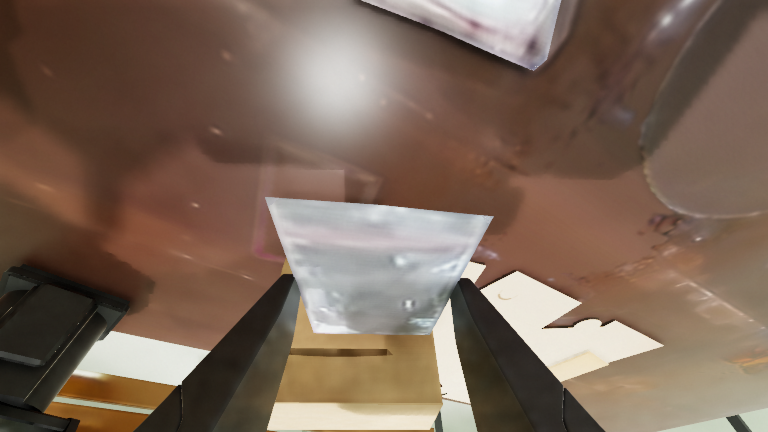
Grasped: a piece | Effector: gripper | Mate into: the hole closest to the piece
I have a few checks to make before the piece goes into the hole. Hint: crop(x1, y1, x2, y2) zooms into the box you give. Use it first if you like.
crop(240, 92, 580, 432)
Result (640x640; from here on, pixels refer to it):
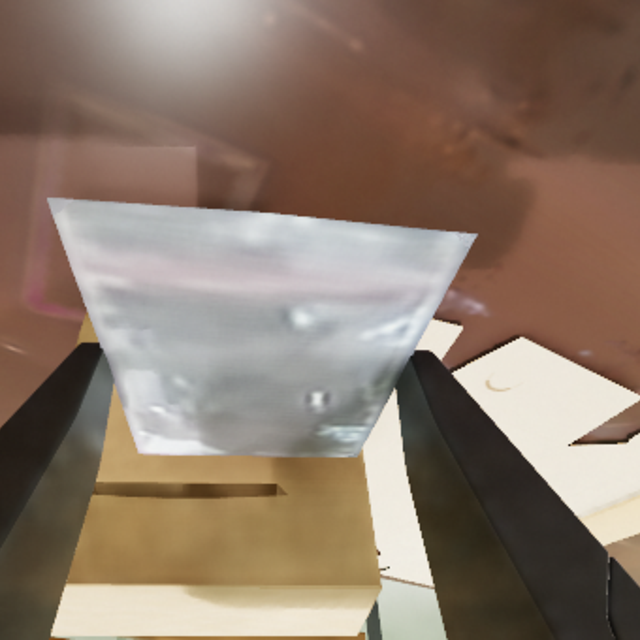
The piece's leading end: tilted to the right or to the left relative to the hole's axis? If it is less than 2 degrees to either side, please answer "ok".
ok
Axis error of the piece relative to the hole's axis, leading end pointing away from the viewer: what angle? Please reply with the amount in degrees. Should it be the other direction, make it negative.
7
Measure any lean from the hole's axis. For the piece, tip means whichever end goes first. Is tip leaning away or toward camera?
away
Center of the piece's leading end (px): [249, 454]
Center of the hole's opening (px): [182, 490]
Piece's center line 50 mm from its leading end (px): [252, 337]
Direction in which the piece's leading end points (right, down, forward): [-0.04, 0.66, 0.75]
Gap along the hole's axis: 17 mm
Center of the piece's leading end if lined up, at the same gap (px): [177, 457]
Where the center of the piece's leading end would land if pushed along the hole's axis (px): [248, 487]
